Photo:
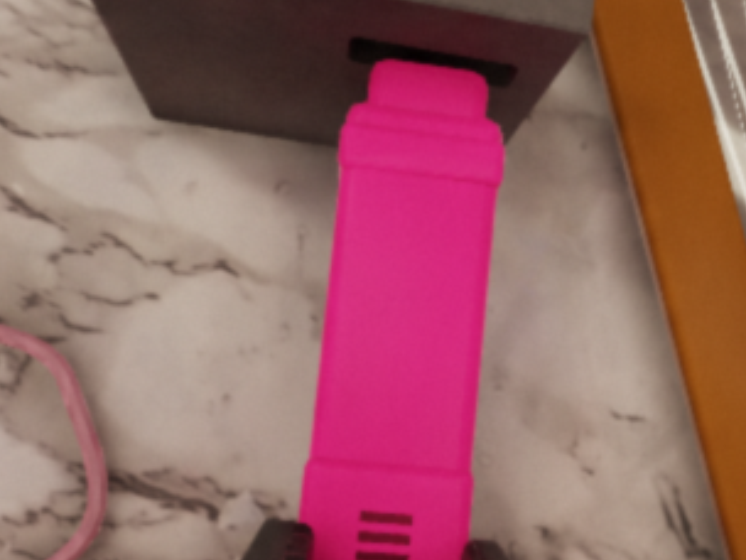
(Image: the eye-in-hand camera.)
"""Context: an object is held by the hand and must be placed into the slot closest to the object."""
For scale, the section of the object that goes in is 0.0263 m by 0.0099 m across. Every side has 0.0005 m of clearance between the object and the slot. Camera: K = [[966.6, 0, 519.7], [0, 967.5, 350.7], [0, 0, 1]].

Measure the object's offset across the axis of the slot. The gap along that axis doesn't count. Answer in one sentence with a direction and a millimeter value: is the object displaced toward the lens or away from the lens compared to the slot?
It is displaced 2 mm away from the lens.

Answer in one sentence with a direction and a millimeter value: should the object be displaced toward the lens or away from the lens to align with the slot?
It should be displaced 2 mm toward the lens.

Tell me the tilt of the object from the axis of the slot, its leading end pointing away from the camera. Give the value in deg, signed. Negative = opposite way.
+1

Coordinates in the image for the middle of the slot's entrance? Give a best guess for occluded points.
(432, 63)

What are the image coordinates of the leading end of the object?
(431, 67)

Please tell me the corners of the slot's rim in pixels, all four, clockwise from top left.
(349, 35), (521, 66), (507, 88), (346, 60)

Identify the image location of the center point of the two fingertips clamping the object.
(386, 520)

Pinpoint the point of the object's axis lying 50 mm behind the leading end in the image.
(400, 368)

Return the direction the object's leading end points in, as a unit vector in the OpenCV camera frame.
[0.09, -0.99, 0.10]

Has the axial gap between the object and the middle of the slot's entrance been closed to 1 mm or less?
yes

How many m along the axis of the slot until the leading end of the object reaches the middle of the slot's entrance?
0.000 m

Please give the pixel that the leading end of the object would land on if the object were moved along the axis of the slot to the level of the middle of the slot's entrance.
(431, 67)
